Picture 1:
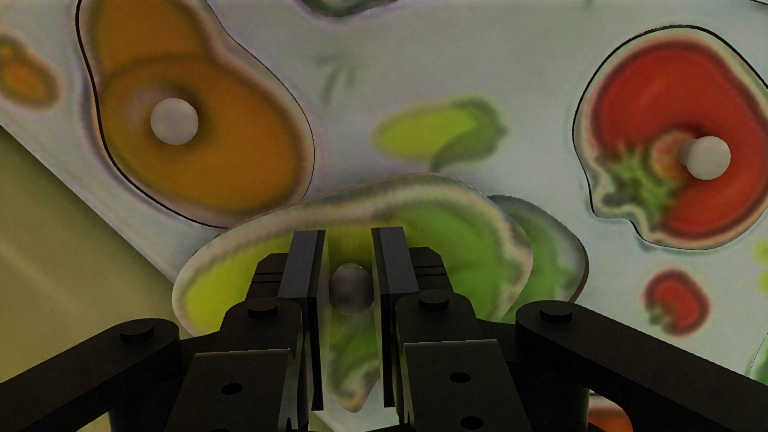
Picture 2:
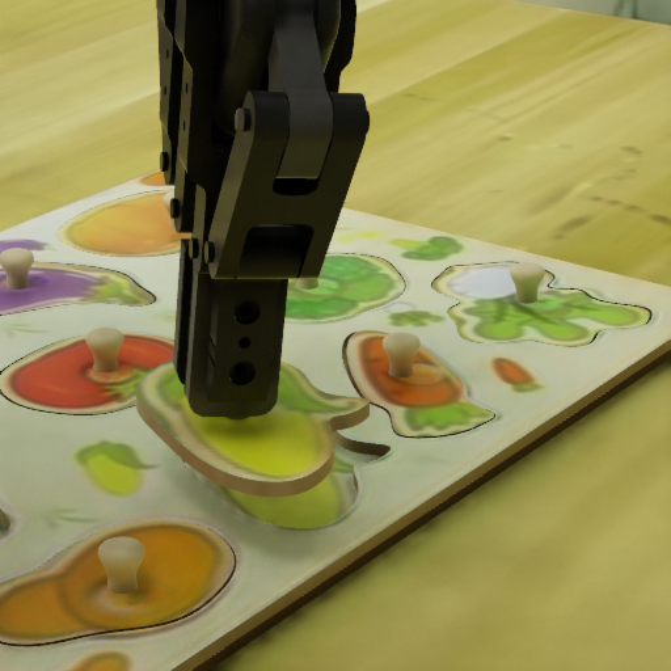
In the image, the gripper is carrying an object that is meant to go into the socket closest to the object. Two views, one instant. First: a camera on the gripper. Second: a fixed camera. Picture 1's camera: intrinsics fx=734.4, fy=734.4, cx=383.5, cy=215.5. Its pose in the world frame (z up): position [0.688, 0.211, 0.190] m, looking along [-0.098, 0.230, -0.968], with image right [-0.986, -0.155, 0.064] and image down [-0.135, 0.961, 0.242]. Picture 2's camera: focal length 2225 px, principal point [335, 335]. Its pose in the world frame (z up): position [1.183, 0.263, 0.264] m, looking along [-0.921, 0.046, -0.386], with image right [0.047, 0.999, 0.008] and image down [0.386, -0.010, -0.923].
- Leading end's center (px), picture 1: [359, 282]
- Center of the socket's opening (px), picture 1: [438, 293]
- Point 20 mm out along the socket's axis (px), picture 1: [450, 322]
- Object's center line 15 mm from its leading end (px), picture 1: [361, 304]
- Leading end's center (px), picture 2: [246, 423]
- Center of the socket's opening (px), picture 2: [272, 454]
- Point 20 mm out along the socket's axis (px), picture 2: [272, 385]
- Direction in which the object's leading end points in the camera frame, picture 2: [0.01, 0.92, 0.38]
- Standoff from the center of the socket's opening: 20 mm
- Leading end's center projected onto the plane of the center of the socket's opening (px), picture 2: [247, 493]
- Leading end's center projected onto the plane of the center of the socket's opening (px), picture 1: [356, 257]
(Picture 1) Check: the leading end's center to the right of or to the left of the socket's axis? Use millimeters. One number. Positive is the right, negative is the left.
-19
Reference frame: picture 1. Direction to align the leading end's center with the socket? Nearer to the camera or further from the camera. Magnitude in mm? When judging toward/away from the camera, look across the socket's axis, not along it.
Further, 15 mm
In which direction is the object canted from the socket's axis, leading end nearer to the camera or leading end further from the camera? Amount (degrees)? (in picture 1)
Further, 1°
